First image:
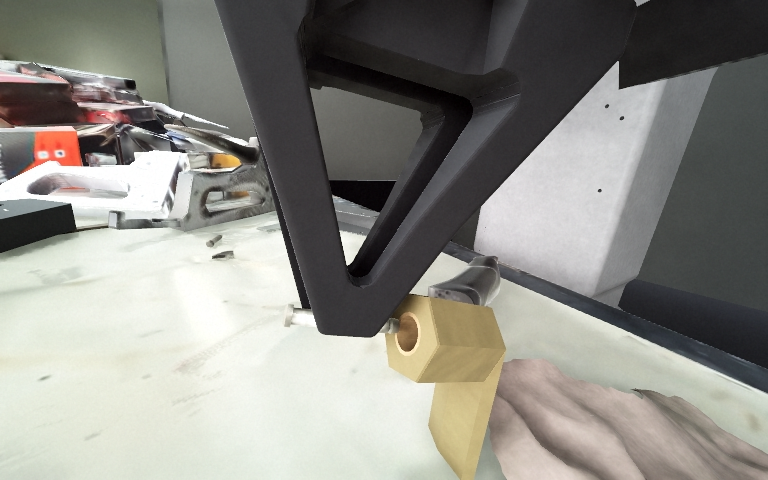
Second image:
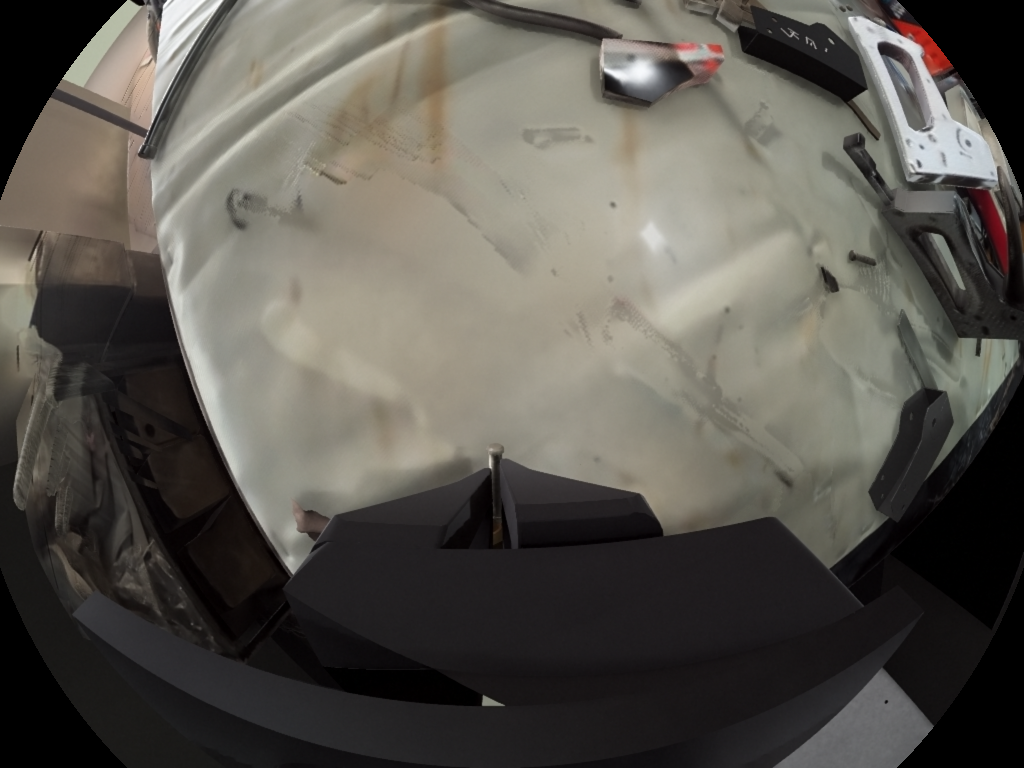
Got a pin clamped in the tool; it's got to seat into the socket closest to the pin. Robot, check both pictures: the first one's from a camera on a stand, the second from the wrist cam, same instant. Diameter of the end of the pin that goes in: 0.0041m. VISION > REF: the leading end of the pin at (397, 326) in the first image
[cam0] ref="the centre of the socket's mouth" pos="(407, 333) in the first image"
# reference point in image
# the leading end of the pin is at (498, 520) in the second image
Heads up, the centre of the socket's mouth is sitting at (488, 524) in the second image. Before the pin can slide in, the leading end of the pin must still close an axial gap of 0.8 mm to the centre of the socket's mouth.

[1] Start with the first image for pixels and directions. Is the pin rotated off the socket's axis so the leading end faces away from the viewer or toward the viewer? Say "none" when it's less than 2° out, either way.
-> Toward

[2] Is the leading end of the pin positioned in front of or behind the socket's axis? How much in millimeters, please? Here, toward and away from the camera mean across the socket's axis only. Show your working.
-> The first image: leading end at (397, 326), socket at (407, 333)
The second image: leading end at (498, 520), socket at (488, 524)
Let g be the gap along the axis, d the offset away from the first image's camera, and s the offset downward in the first image
s ≈ -1.6 mm
In the first image it looks 2.7 mm out along the axis: 0.79 g + 0.61 d + 0.01 s = 2.7
In the second image it looks 3.7 mm across the axis (right is positive): 0.98 d - 0.21 s = 3.7
Solving: g = 0.8 mm, d = 3.4 mm
Final answer: 3.4 mm behind
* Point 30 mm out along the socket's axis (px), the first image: (292, 323)
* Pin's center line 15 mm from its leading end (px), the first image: (342, 320)
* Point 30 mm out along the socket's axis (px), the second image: (460, 459)
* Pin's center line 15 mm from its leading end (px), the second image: (496, 484)
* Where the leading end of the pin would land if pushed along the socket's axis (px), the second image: (499, 522)
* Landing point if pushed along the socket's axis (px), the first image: (399, 326)
